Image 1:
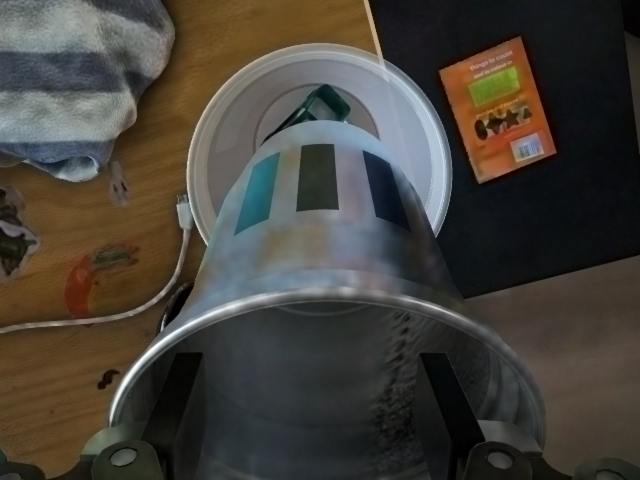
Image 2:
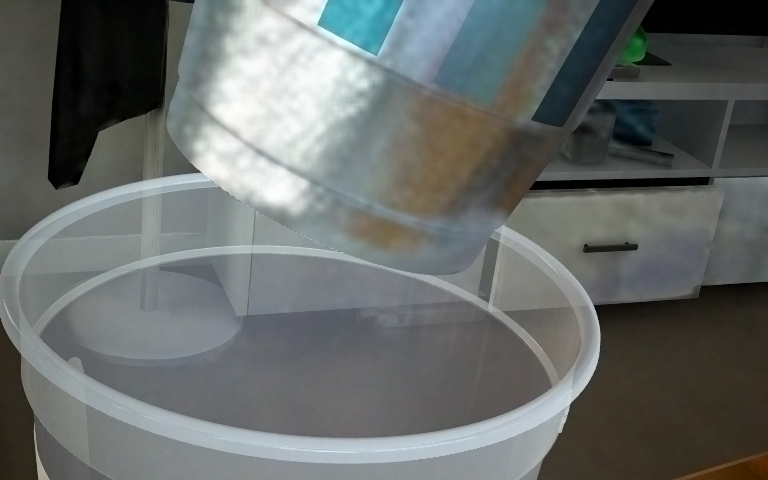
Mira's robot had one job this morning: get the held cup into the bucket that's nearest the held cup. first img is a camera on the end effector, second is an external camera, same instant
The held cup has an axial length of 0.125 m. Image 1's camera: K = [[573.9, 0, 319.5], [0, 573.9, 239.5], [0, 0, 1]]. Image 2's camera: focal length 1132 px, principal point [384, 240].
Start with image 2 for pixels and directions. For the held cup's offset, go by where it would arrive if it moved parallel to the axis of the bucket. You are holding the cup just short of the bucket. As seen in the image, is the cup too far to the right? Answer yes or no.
Yes

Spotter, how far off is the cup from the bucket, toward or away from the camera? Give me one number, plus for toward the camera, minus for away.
-0.9 mm

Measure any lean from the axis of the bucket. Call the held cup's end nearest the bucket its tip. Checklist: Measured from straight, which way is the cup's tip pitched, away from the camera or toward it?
The tip is pitched 5° toward the camera.

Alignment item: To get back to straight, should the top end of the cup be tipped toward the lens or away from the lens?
The top end should be tipped 5° toward the lens.

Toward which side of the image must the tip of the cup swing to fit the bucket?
Right

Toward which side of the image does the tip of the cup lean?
Left

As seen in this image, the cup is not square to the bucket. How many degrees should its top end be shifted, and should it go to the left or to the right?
18 degrees, to the left
